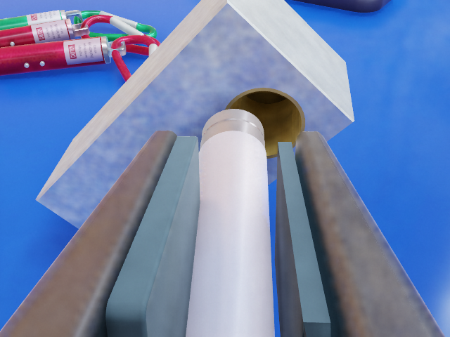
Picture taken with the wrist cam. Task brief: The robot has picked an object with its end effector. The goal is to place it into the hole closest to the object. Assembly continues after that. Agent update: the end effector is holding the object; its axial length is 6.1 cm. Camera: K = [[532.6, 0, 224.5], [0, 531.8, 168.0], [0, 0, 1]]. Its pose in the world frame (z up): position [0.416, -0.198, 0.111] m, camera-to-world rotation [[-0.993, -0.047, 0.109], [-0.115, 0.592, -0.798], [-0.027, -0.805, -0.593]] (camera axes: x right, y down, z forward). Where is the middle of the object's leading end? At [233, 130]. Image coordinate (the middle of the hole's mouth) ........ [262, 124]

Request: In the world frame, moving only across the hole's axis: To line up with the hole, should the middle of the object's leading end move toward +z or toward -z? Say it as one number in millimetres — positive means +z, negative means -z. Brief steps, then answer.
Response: Move to the right ≈ 5.8 mm, along [-0.99, 0.00, -0.13]
Move away from the viewer ≈ 3.8 mm, along [0.13, 0.00, -0.99]
z: 5.8 × -0.13 + 3.8 × -0.99 = -4.5 mm
Answer: -4.5

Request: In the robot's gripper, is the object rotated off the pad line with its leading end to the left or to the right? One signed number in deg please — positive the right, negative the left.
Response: 1

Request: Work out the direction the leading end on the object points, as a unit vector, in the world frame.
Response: [0.06, -1.00, 0.06]

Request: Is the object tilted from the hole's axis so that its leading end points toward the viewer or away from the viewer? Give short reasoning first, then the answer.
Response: If it were straight, the object would be seen about 33° from end-on
It's seen about 36° from end-on
Its back end leans 36 - 33 = 3° away from the viewer, so its leading end points toward the viewer
Answer: toward

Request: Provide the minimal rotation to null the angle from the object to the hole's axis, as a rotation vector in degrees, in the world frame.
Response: [3, 0, -3]

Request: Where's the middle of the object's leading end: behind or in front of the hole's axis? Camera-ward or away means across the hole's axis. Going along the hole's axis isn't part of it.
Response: in front

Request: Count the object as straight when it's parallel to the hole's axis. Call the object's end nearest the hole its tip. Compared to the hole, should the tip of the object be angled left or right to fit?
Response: Right.

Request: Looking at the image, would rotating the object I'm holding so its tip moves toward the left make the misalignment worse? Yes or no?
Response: Yes

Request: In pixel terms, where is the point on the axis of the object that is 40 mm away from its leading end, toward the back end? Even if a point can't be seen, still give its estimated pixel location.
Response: [220, 299]

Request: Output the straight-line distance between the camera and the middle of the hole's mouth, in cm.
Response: 11.5 cm

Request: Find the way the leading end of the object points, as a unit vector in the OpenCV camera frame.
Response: [0.05, -0.64, 0.77]

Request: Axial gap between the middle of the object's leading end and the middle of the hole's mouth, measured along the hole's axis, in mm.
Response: 9.8 mm

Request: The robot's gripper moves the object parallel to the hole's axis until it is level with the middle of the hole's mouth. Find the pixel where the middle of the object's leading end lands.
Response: [238, 105]

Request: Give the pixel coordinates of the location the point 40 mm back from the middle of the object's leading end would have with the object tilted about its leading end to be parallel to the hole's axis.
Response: [202, 288]
